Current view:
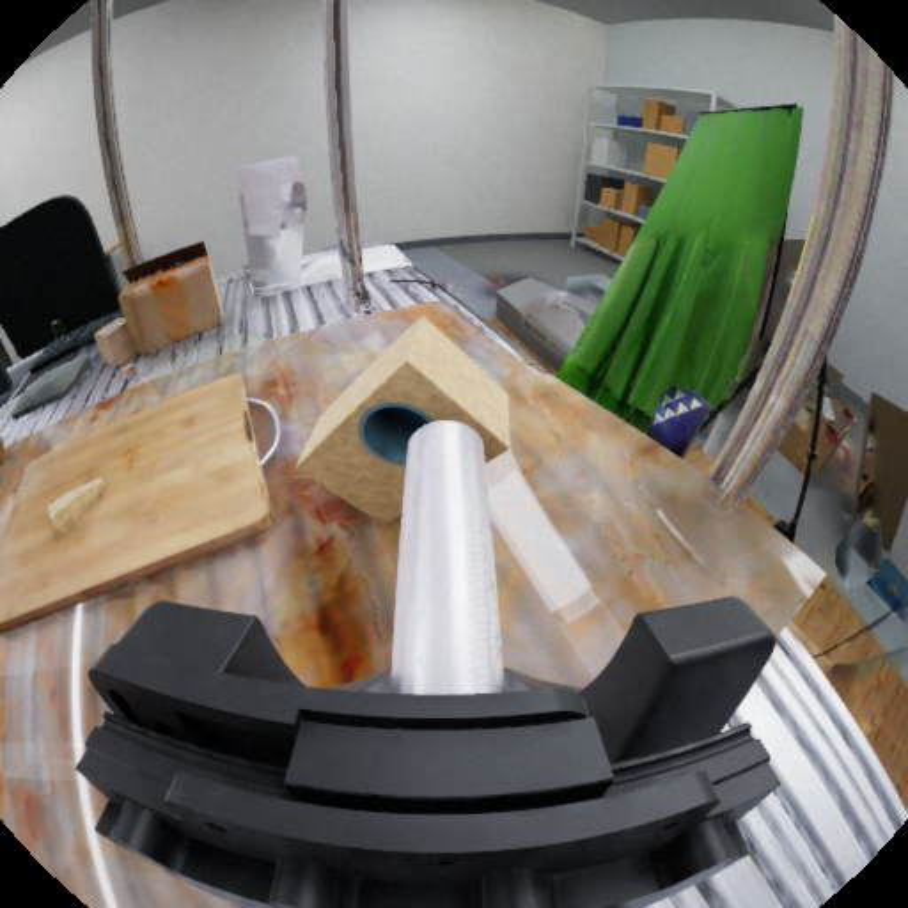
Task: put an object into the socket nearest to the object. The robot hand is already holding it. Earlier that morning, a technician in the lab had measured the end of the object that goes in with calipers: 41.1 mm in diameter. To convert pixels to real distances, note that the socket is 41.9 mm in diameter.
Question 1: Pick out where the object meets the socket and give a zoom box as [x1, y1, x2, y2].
[250, 320, 640, 710]
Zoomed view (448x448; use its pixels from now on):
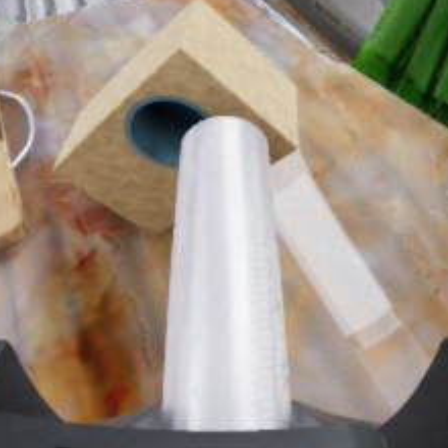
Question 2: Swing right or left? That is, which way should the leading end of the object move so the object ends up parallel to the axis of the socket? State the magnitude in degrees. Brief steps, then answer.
Leading end at x=224, y=148
50 mm back along its center line: x=225, y=235
If it were straight, that would be at x=213, y=233
The difference has a component of 12.1 px right
At about 2.49 px/mm, that's 12.1 / 2.49 = 4.9 mm
Its tail end leans asin(4.9 / 50) = 6° that way, so its leading end points left
=> 6 degrees right
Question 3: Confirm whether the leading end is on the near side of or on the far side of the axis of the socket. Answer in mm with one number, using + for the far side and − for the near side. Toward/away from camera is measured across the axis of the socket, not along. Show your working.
Leading end at x=224, y=148, socket at x=170, y=133
Gap along the axis ≈ 12.0 mm
Pushed straight in, it lands at x=226, y=131
Its miss has a component of 13.5 px to the near side
Scale that way ≈ 1.49 px/mm
Offset = 13.5 / 1.49 = 9.1 mm
=> -9.1
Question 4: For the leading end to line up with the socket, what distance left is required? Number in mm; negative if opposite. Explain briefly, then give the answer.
Leading end at x=224, y=148, socket at x=170, y=133
Gap along the axis ≈ 12.0 mm
Pushed straight in, it lands at x=226, y=131
Its miss has a component of 54.9 px right
Scale that way ≈ 2.01 px/mm
Offset = 54.9 / 2.01 = 27.3 mm
=> 27.3
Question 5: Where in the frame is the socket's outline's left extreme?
x=130, y=125
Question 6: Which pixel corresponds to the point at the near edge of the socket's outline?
x=175, y=101
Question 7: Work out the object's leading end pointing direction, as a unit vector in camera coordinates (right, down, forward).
[-0.02, -0.71, 0.71]
